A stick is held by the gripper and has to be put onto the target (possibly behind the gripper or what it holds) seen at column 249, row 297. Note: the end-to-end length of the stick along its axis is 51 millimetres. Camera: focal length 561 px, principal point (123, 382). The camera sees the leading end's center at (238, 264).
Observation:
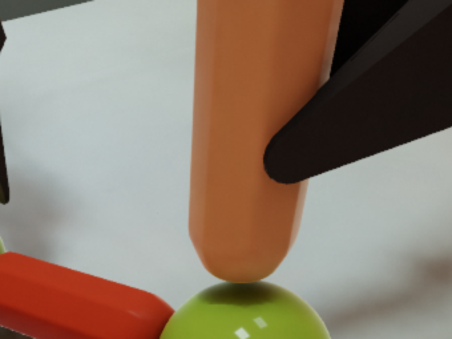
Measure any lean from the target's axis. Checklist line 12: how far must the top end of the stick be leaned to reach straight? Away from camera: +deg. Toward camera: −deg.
-1.6°
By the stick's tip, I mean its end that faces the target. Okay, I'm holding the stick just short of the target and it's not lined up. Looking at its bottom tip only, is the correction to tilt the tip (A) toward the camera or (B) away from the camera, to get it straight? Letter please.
B
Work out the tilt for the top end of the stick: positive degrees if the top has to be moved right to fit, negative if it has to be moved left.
-1.7°
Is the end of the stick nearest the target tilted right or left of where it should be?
left
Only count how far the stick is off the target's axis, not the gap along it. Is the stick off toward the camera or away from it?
away
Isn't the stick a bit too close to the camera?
No
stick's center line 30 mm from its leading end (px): (260, 83)
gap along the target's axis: 2.7 mm
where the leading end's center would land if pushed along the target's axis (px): (237, 277)
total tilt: 2.4°
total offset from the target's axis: 6.4 mm
